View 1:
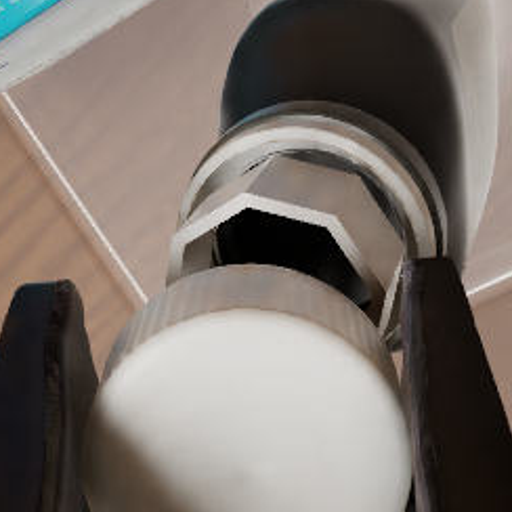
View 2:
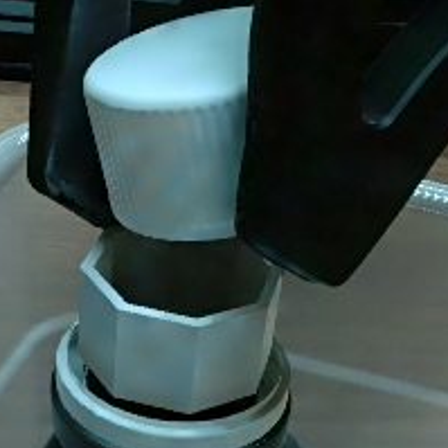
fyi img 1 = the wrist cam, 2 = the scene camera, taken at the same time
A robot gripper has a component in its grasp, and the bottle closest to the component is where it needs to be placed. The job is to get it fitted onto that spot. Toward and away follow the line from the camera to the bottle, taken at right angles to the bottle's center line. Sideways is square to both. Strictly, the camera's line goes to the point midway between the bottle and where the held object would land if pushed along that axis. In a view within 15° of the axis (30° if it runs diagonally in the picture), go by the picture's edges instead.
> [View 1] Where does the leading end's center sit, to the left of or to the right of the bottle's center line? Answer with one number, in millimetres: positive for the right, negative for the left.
3.5
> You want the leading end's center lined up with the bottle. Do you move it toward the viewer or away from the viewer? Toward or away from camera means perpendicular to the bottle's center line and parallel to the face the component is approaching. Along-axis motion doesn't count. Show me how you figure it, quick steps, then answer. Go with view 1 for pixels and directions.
View 1: leading end at (251, 409), bottle at (271, 305)
View 2: leading end at (234, 180), bottle at (183, 266)
Let g be the gap along the axis, d the offset away from view 1's camera, and s the offset to the right in view 1
s ≈ 3.5 mm
In view 1 it looks 9.8 mm out along the axis: 0.47 g + 0.88 d - 0.03 s = 9.8
In view 2 it looks 10.6 mm out along the axis: 0.85 g + 0.15 d + 0.51 s = 10.6
Solving: g = 9.3 mm, d = 6.3 mm
Final answer: Toward
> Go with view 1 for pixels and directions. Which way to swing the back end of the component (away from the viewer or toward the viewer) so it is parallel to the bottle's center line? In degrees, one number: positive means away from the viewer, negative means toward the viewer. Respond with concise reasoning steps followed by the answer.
Leading end at (251, 409)
10 mm back along its center line: (249, 446)
If it were straight, that would be at (222, 462)
The difference has a component of 23.8 px toward the viewer
At about 9.05 px/mm, that's 23.8 / 9.05 = 2.6 mm
Its back end leans asin(2.6 / 10) = 15° that way, so its leading end points away from the viewer
Final answer: 15
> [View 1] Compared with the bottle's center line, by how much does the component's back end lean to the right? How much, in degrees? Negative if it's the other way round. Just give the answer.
8
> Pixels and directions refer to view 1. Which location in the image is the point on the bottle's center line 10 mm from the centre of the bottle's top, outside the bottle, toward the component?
(245, 347)
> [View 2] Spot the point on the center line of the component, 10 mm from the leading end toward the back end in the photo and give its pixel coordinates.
(218, 99)
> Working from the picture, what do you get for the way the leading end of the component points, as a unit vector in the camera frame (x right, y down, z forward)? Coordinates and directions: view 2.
[0.18, 0.80, 0.57]
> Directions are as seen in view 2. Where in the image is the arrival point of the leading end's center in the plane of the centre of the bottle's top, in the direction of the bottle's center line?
(226, 248)
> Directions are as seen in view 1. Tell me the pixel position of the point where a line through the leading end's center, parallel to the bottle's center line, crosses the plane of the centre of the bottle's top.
(274, 367)
